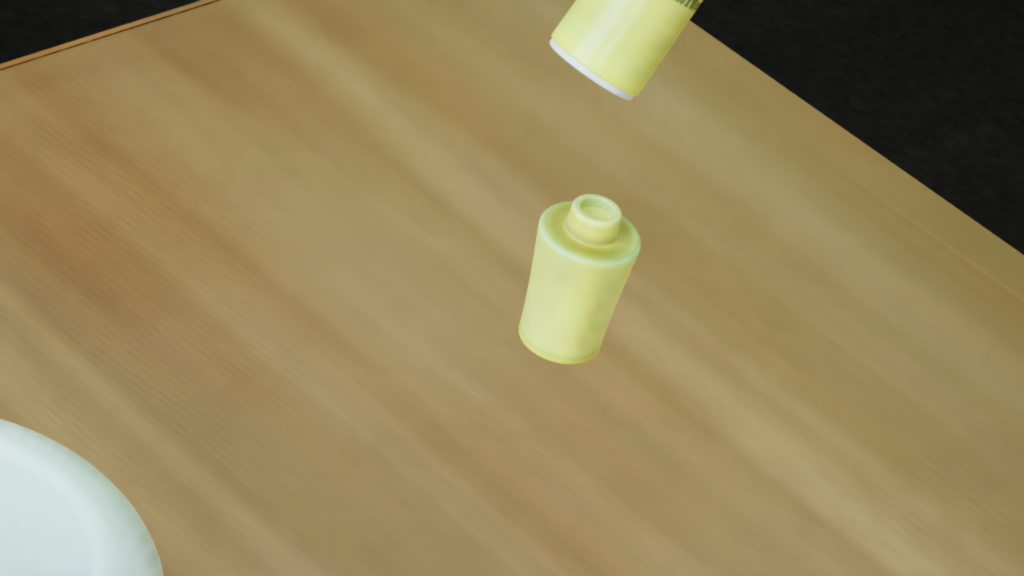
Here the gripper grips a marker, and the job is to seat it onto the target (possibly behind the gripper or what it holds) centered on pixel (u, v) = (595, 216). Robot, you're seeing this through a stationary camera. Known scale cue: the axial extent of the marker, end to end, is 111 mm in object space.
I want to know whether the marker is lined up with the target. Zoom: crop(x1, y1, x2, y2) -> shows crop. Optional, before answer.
crop(400, 0, 700, 300)
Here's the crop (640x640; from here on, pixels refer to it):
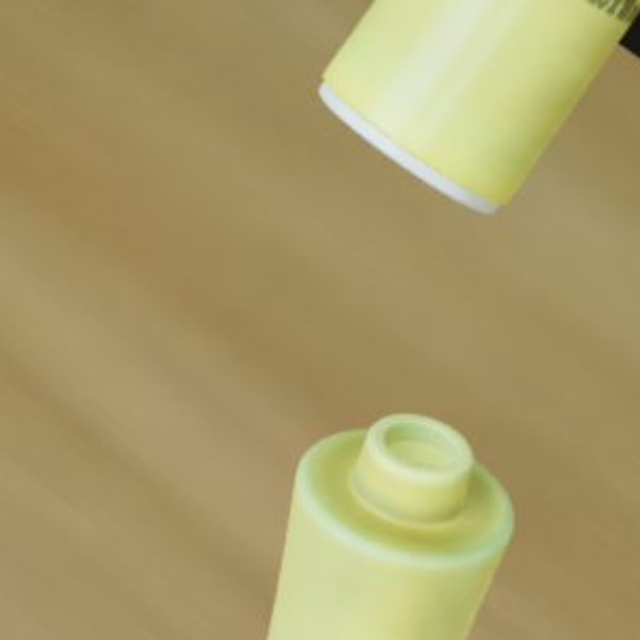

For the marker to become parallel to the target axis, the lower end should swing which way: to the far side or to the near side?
far side

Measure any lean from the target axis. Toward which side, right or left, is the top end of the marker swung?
right

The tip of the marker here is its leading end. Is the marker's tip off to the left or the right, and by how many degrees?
The left, 19°

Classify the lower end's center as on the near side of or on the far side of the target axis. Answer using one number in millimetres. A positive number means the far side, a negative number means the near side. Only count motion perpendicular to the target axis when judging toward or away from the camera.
+5.6

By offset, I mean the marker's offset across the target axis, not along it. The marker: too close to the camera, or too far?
Too far
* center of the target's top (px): (416, 461)
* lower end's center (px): (404, 153)
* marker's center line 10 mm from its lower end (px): (475, 52)
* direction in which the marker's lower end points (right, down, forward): [-0.57, 0.80, 0.19]
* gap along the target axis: 24.9 mm
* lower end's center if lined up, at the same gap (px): (489, 216)
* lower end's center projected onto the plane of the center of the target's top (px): (334, 398)
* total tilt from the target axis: 30°
